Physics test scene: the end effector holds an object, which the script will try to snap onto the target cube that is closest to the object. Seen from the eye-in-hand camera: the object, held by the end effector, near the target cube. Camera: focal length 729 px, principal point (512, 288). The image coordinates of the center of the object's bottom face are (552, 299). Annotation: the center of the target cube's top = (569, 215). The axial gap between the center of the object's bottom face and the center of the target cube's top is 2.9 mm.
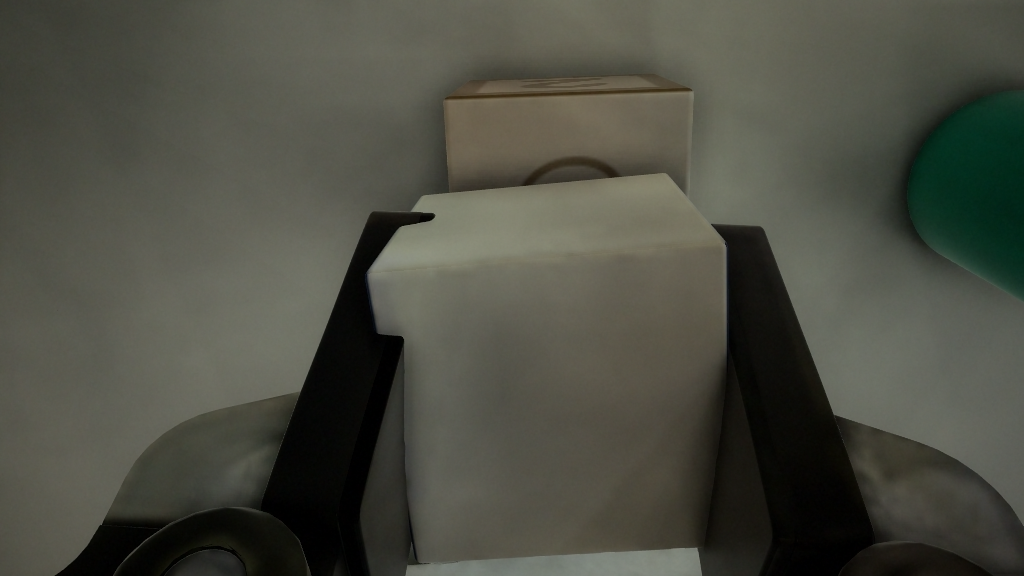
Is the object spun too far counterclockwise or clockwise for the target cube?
Counterclockwise

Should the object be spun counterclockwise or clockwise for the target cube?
Clockwise

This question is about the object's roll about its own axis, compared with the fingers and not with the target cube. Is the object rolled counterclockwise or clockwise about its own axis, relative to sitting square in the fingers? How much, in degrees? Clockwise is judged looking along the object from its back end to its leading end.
Counterclockwise, 7.2 degrees

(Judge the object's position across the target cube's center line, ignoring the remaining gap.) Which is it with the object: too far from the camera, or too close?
Too far from the camera, 10.0 mm.

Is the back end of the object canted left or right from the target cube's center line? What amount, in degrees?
Right, 0.1 degrees

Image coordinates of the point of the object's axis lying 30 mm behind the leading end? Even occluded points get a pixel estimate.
(557, 418)

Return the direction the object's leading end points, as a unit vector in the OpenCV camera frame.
[0.04, -0.33, 0.94]

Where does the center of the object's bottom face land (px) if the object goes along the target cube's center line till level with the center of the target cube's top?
(552, 291)

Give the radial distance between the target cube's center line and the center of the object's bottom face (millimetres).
10.4 mm
